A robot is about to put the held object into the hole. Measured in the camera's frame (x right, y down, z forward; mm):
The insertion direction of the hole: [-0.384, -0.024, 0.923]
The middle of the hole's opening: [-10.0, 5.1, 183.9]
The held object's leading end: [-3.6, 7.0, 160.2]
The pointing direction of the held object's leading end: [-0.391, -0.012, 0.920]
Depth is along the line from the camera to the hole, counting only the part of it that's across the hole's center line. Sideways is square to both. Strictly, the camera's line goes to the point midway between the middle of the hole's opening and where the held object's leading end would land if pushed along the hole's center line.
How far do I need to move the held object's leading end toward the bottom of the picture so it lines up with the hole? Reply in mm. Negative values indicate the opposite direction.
-2
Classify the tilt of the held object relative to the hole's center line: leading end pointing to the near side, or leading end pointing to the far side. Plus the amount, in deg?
0°
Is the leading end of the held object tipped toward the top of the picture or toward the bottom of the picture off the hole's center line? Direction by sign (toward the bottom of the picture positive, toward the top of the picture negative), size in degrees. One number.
1
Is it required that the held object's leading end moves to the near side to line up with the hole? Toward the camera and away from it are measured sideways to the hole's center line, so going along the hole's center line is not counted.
No
